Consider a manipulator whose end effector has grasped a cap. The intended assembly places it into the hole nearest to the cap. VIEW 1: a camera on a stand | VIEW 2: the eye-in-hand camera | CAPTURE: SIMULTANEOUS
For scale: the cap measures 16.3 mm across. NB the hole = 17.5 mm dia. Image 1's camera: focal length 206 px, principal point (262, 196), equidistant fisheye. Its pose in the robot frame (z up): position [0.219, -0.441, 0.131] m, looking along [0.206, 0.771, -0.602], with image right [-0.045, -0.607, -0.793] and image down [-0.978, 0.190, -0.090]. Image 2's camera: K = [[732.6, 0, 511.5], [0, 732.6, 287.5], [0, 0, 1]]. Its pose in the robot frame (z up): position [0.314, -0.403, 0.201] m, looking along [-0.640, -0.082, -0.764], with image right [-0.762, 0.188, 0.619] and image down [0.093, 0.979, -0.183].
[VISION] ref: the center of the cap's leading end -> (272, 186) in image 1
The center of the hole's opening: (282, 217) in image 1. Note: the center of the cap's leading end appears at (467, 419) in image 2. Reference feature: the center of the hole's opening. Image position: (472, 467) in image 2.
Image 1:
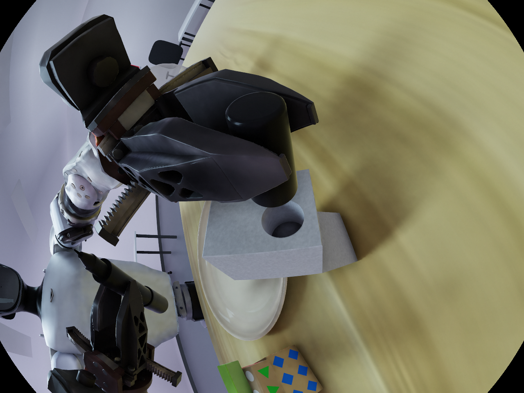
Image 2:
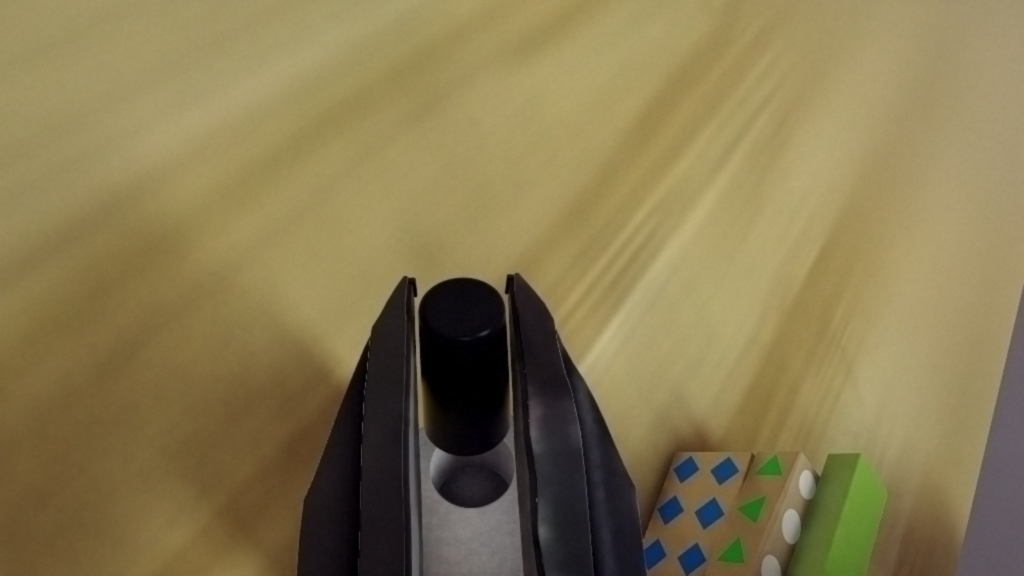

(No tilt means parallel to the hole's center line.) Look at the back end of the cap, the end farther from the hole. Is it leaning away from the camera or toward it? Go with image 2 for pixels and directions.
Away

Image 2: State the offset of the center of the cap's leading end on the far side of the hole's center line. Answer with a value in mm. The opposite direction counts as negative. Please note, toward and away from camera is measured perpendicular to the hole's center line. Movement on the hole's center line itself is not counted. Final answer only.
+0.2

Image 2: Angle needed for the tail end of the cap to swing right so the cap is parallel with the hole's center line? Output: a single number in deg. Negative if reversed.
-1

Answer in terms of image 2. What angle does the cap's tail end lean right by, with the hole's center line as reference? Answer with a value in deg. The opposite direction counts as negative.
+1

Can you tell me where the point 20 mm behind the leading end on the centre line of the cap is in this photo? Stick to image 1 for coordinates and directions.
(262, 140)

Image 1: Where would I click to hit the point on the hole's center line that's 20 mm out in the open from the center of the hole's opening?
(271, 186)

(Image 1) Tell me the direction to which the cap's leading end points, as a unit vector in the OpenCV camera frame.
[0.17, 0.55, 0.82]

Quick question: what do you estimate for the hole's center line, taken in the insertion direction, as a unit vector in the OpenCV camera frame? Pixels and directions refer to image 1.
[0.26, 0.59, 0.77]

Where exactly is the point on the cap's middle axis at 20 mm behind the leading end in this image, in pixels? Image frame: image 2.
(463, 348)

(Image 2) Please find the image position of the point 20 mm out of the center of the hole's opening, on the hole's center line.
(469, 419)

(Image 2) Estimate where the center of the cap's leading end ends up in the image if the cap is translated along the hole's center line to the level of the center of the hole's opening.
(470, 466)

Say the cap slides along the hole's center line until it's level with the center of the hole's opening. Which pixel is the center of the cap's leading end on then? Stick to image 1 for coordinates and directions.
(283, 217)

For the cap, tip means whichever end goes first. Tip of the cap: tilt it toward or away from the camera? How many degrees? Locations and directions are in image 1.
Toward, 5°

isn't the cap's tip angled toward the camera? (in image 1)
no
